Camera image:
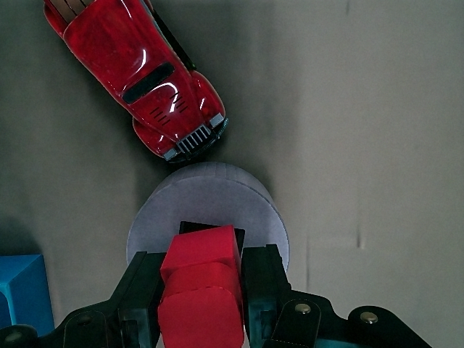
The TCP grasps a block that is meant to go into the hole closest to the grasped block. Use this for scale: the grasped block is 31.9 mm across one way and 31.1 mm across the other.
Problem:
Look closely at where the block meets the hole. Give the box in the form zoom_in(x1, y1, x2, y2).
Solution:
zoom_in(140, 170, 310, 340)
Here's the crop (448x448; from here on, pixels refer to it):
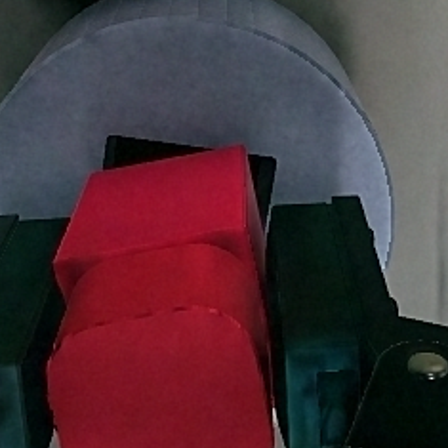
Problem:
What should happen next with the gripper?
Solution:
Twist the block 19.8° clockwise, as seen from its rear end. Then guide it straight in.
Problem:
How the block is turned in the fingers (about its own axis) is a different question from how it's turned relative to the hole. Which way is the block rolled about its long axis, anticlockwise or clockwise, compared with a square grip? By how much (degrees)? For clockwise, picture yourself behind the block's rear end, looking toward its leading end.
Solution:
7.9° anticlockwise
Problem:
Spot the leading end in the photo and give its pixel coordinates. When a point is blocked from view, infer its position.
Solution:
(182, 233)
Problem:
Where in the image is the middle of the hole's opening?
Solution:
(180, 227)
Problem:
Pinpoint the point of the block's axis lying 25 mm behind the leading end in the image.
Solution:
(175, 294)
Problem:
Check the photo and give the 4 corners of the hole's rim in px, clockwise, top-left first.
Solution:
(107, 134), (277, 157), (250, 315), (85, 294)
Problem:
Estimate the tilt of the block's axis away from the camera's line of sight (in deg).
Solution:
24.1
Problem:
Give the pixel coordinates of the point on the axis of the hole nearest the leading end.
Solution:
(180, 232)
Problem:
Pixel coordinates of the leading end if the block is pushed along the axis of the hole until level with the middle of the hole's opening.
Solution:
(183, 228)
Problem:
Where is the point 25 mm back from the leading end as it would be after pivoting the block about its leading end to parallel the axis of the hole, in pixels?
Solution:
(177, 297)
